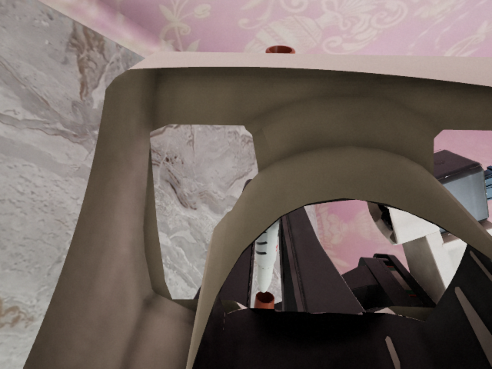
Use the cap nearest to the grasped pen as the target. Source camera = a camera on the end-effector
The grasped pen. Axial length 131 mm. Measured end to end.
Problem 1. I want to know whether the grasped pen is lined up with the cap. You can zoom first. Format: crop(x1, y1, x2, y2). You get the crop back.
crop(230, 240, 330, 340)
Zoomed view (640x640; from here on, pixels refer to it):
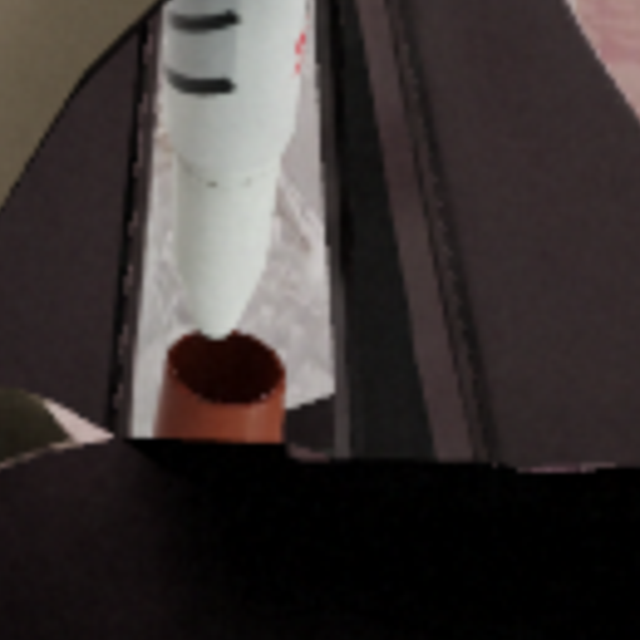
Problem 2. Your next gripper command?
Swing the grasped pen's rear end 22.8 deg to the far side, pivoting on its leading end. Move the grasped pen 1.4 mm right and 2.1 mm to the far side. Then guide it straight in.
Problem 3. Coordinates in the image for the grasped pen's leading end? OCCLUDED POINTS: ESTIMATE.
[213, 333]
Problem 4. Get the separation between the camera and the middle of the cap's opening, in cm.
19.4 cm
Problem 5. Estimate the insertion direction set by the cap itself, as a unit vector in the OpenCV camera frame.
[-0.09, 0.94, 0.34]
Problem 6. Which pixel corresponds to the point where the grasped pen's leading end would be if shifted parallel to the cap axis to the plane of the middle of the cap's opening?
[207, 380]
